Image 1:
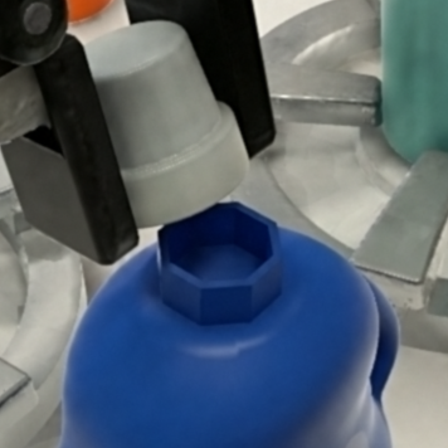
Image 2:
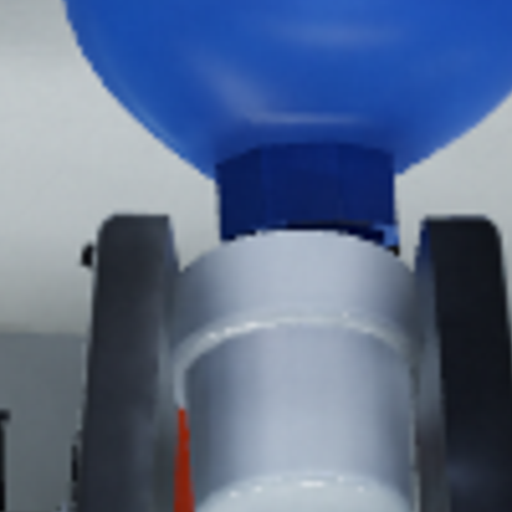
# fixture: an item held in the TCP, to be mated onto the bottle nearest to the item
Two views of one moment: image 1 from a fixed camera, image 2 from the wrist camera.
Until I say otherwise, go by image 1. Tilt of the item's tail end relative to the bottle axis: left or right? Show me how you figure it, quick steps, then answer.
Leading end at [170, 187]
20 mm back along its center line: [129, 70]
If it were straight, that would be at [168, 84]
The difference has a component of 39.1 px left
At about 6.91 px/mm, that's 39.1 / 6.91 = 5.7 mm
Its tail end leans asin(5.7 / 20) = 17° that way, so its leading end points right
=> left
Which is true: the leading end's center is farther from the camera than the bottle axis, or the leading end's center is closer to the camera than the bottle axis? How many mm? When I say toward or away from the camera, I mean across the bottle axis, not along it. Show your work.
Image 1: leading end at [170, 187], bottle at [219, 243]
Image 2: leading end at [294, 302], bottle at [310, 242]
Let g be the gap along the axis, d the offset away from image 1's camera, and s the offset to the right in image 1
s ≈ -7.3 mm
In image 1 it looks 8.5 mm out along the axis: 0.71 g + 0.7 d + 0.01 s = 8.5
In image 2 it looks 5.8 mm out along the axis: 0.98 g - 0.15 d + 0.16 s = 5.8
Solving: g = 7.8 mm, d = 4.4 mm
=> farther, 4.4 mm
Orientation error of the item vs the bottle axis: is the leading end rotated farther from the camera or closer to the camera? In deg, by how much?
closer, 17 degrees
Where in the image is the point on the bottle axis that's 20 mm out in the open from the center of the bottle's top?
[219, 144]
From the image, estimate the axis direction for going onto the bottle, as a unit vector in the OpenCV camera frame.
[0.07, 0.71, 0.70]
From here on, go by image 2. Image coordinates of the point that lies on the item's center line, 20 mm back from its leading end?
[303, 488]
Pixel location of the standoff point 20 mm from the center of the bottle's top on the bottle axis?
[320, 433]
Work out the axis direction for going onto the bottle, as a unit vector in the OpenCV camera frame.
[-0.05, -0.96, 0.28]
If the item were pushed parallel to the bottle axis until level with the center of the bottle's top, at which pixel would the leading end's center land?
[290, 225]
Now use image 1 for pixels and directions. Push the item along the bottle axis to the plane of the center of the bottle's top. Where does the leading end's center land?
[171, 224]
